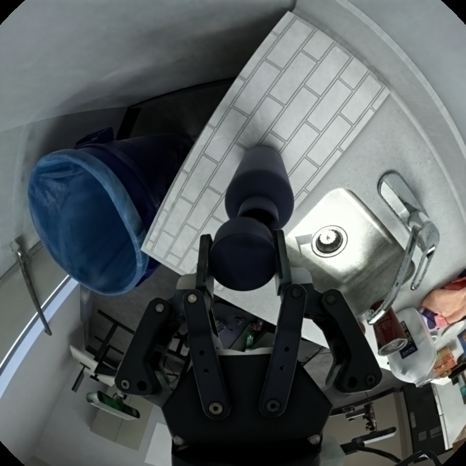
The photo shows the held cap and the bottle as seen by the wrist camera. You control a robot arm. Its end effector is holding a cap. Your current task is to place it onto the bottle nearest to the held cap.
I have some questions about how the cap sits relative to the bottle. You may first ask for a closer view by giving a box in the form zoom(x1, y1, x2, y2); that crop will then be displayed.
zoom(210, 160, 330, 280)
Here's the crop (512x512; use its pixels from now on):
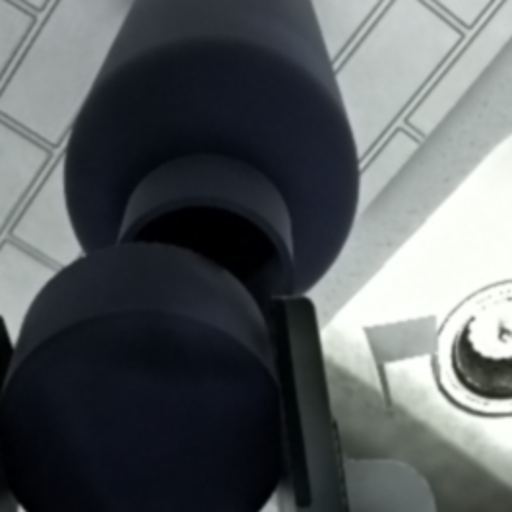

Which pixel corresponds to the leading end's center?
x=144, y=359

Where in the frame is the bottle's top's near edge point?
x=214, y=196

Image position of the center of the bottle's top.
x=202, y=280

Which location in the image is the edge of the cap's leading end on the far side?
x=131, y=464

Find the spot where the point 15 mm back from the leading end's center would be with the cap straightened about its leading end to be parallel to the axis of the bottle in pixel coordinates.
x=133, y=414

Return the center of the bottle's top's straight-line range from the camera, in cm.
18.2 cm

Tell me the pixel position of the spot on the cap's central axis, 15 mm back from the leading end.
x=142, y=405

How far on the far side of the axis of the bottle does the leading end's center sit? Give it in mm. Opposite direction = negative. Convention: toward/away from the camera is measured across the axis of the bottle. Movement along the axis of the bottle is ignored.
-1.8

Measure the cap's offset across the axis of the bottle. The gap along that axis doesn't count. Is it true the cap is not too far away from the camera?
Yes

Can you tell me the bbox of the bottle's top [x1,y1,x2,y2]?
[111, 196, 293, 356]

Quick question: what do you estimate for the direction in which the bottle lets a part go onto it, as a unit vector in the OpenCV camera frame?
[0.14, -0.53, 0.84]

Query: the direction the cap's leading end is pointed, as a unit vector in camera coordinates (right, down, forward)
[0.06, -0.42, 0.91]

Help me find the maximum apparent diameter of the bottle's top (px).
185 px

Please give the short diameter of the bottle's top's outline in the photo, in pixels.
159 px

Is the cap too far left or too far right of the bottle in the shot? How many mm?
Left, 8.5 mm

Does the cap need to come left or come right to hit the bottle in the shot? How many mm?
Right, 8.5 mm

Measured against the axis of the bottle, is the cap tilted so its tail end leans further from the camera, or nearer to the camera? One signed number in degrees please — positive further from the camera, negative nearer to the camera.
-8

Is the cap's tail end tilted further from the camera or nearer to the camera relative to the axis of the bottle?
nearer

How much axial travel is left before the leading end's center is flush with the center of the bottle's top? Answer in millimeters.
32.0 mm

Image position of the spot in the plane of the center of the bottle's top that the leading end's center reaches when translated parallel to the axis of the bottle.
x=160, y=266
